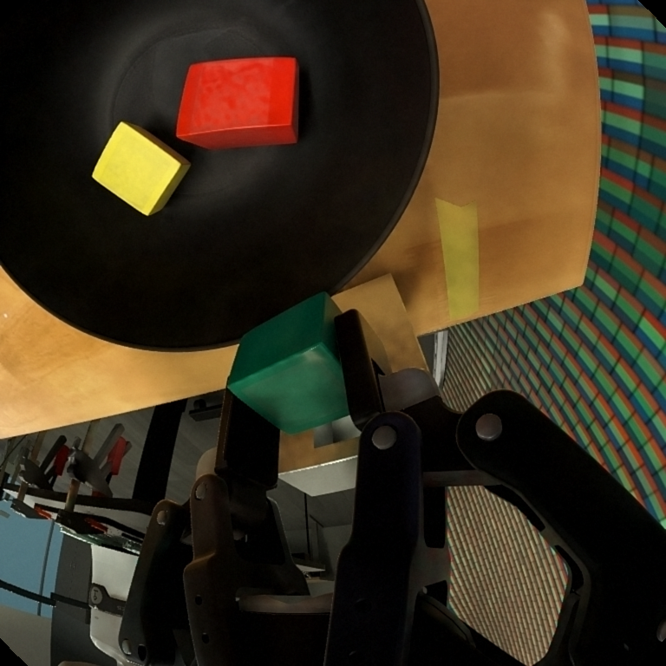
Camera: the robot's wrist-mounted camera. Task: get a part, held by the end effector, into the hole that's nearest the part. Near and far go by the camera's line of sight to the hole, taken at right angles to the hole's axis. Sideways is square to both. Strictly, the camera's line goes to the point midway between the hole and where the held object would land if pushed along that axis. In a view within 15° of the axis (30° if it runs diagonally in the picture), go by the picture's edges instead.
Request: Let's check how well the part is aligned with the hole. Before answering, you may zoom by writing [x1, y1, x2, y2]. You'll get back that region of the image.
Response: [250, 280, 460, 490]
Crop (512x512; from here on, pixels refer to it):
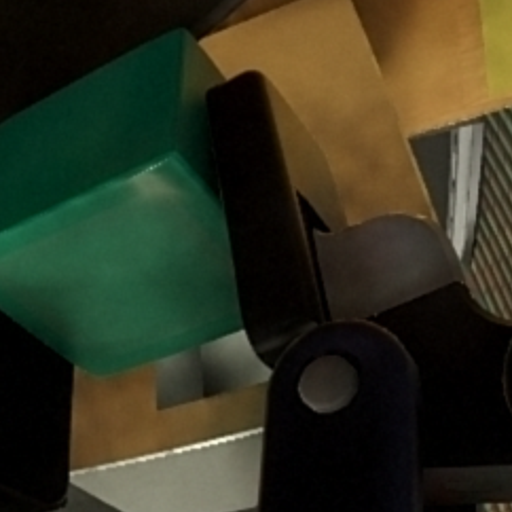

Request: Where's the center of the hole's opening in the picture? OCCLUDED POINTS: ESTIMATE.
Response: [252, 317]

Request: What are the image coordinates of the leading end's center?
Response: [202, 285]

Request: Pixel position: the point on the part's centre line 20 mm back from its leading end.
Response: [126, 203]

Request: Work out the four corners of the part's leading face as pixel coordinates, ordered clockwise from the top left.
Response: [107, 266], [300, 184], [324, 306], [100, 385]

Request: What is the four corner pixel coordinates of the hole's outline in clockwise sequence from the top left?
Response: [151, 289], [342, 224], [373, 348], [156, 411]

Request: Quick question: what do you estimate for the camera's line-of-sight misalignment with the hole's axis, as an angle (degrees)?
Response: 36.6

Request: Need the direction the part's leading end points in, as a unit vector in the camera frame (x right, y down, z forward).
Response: [0.50, 0.66, 0.56]

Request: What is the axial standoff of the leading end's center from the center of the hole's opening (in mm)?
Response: 17.1

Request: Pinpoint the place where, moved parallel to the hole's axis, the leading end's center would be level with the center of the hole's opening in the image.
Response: [245, 337]

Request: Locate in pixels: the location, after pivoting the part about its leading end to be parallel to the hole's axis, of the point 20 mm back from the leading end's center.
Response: [138, 205]

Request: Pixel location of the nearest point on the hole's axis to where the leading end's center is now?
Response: [211, 263]

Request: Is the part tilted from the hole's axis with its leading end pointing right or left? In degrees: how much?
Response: 3.5° right

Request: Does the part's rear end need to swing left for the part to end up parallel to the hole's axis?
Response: no

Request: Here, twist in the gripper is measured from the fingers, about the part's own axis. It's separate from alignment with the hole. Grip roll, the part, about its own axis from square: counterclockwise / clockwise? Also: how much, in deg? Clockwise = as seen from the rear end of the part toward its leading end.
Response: 1.3° clockwise

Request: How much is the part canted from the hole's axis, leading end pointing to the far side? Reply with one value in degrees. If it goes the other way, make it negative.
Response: -5.7

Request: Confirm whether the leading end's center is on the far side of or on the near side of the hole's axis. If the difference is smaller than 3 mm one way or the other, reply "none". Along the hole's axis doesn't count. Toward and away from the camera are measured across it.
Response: none

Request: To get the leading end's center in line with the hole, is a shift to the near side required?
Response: no

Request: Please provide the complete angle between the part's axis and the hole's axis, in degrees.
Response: 6.7
